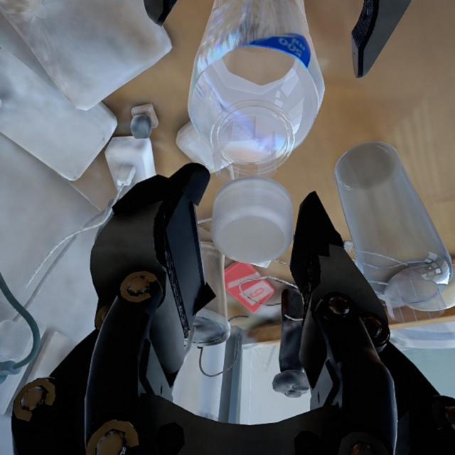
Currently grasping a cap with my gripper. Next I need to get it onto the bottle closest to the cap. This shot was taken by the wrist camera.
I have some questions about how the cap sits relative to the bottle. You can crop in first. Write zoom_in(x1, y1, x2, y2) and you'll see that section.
zoom_in(170, 100, 350, 280)
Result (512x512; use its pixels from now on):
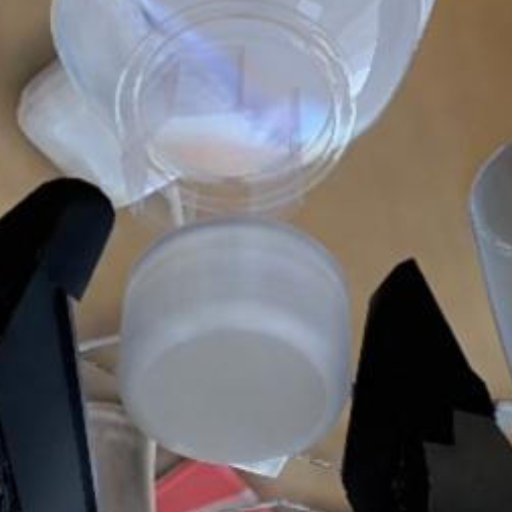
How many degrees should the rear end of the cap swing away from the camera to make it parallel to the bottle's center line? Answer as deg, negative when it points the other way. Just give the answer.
0.7
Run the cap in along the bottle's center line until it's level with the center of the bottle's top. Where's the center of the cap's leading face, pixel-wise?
(236, 268)
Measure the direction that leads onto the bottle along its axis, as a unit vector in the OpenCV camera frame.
[0.07, -0.73, 0.68]
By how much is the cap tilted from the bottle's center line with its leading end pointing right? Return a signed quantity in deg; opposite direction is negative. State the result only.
-0.2
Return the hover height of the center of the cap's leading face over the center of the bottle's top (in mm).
6.7 mm
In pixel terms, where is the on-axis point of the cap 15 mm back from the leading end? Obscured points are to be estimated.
(232, 383)
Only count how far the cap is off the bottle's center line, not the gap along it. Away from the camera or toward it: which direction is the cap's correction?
Toward the camera.
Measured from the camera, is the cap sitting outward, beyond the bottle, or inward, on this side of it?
Outward
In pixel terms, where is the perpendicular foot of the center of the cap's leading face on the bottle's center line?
(210, 215)
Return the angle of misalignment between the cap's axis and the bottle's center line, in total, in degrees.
0.7°
